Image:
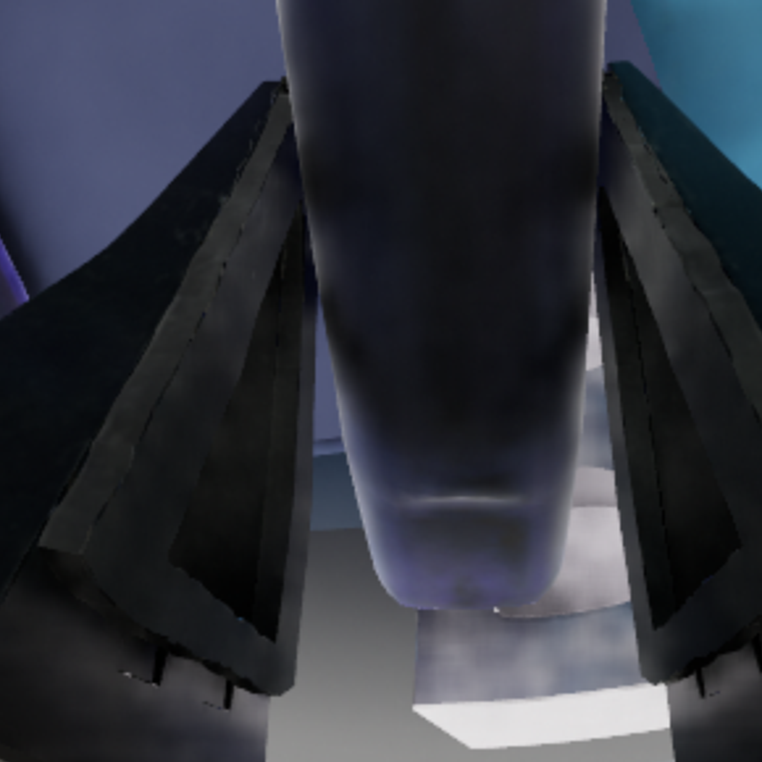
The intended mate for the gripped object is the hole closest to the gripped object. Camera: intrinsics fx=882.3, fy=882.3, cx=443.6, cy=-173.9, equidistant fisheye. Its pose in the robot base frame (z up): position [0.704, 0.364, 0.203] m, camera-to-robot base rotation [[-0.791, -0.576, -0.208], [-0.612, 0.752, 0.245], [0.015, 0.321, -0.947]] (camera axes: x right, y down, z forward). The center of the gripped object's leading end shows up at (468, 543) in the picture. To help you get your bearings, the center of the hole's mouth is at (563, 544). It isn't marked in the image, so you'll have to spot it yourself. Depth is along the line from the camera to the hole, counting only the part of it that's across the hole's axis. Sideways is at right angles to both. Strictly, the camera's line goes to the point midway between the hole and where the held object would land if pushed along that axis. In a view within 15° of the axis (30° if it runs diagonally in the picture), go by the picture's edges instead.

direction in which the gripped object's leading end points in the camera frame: [0.04, 0.95, 0.30]
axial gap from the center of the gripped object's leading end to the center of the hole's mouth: 8 mm
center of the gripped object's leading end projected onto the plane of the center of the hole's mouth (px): (479, 559)
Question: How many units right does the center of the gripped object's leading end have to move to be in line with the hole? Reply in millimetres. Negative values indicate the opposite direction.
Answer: 14
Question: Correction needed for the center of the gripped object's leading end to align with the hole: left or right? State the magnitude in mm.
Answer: right, 14 mm
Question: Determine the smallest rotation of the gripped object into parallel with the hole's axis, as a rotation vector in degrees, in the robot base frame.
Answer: [-1, -1, 13]
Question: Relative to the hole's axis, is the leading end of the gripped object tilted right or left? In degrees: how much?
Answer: left, 12.4°
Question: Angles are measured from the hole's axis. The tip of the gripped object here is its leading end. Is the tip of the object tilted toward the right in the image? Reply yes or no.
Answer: no
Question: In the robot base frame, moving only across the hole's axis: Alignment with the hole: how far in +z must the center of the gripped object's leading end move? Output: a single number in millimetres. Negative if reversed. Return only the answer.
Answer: -1
